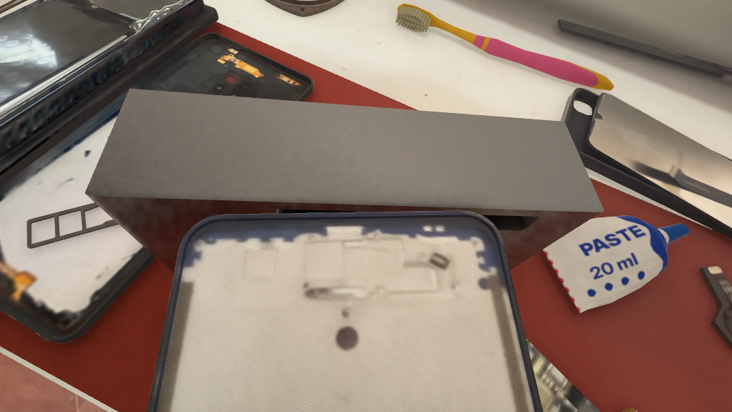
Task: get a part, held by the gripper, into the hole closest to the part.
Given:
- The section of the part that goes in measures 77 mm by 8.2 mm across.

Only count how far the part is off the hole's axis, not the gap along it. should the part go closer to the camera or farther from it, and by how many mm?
farther from the camera, 14.5 mm

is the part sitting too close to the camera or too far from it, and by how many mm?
too close to the camera, 14.5 mm

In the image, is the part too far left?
Yes

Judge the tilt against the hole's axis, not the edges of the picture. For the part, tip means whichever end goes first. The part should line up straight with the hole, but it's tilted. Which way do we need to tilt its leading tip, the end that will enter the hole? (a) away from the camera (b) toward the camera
a

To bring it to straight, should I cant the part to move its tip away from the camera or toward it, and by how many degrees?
Tip away from the camera, 4°

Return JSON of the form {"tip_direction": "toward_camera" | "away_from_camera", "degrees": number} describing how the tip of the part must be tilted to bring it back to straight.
{"tip_direction": "away_from_camera", "degrees": 4}

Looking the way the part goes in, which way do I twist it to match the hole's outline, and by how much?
Clockwise, 4°

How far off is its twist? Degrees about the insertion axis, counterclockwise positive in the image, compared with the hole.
+4

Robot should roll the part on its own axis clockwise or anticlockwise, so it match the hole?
clockwise
